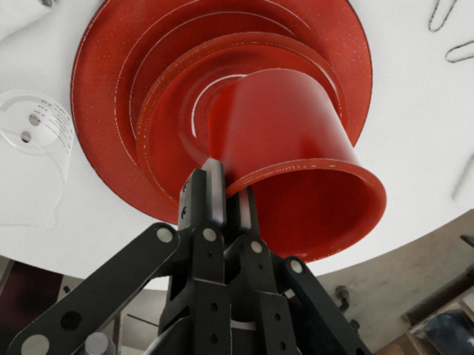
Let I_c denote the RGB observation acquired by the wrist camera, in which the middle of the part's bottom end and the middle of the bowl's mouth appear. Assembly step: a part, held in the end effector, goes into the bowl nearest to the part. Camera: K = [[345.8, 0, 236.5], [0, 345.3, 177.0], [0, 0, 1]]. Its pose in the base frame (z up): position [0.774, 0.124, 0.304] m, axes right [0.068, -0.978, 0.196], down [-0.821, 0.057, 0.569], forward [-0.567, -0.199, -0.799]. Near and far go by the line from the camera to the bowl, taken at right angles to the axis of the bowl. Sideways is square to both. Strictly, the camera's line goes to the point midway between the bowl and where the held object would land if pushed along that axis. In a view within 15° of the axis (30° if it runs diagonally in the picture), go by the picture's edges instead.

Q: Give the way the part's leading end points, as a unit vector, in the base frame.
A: [0.24, -0.08, -0.97]
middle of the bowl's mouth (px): [245, 144]
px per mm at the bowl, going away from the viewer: 1.1
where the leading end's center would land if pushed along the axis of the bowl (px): [257, 102]
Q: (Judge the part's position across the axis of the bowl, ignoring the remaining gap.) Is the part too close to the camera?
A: Yes.
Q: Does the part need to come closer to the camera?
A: No.
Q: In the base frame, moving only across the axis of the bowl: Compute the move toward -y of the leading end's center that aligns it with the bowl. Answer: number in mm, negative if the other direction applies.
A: -5.8
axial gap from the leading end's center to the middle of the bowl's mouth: 30.5 mm
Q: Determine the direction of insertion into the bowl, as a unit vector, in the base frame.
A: [0.00, 0.00, -1.00]
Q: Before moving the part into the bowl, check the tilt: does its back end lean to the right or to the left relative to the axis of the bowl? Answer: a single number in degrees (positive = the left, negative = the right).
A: 11
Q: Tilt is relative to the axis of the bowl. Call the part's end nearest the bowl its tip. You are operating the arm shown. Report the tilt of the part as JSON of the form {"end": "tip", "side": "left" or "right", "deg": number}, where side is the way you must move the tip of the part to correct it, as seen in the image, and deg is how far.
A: {"end": "tip", "side": "left", "deg": 11}
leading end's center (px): [269, 121]
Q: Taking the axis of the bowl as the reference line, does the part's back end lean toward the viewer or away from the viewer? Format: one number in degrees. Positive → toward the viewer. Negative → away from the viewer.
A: -10
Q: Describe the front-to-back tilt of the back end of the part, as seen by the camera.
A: Leaning away from the camera
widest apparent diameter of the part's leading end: 122 px
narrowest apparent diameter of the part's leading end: 92 px
